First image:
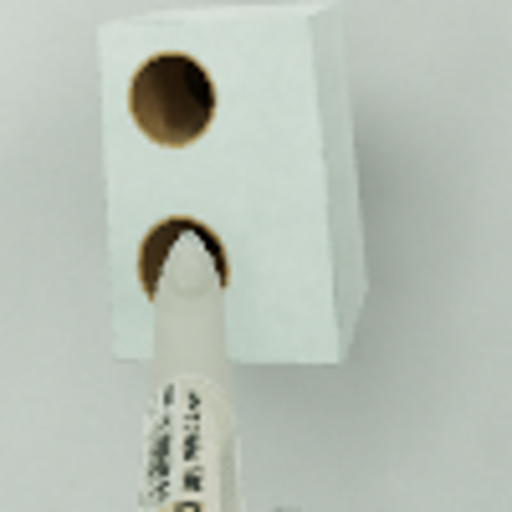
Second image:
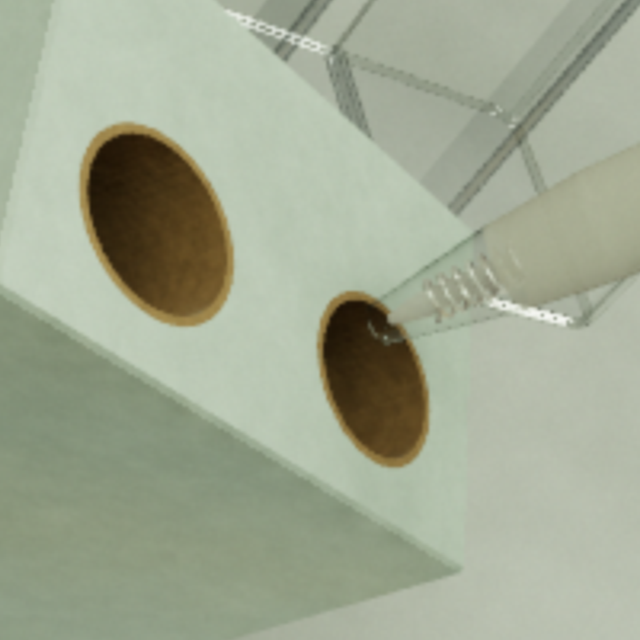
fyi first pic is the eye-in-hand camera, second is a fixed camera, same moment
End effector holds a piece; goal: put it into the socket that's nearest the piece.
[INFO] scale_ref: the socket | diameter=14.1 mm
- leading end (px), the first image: (189, 242)
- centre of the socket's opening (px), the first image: (182, 266)
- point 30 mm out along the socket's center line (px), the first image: (133, 321)
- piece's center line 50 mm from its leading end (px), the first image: (190, 396)
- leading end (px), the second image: (375, 326)
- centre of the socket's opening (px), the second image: (376, 378)
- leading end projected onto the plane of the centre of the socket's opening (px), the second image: (347, 336)
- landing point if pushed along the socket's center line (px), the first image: (193, 238)

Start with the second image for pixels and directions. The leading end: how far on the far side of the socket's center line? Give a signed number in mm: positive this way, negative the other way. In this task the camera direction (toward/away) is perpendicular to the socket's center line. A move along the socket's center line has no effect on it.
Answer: -2

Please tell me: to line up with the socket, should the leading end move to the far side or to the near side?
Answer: far side

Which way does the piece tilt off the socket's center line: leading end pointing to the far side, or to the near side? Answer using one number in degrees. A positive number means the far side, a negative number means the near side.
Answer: -14

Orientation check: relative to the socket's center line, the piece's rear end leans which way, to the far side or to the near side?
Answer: far side

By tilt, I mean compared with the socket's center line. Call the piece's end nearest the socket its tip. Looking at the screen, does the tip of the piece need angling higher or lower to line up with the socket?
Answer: Higher

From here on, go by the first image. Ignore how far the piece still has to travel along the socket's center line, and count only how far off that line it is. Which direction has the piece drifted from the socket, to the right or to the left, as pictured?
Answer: It has drifted to the right.

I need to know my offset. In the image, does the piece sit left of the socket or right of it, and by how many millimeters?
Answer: Right of it, 2 mm
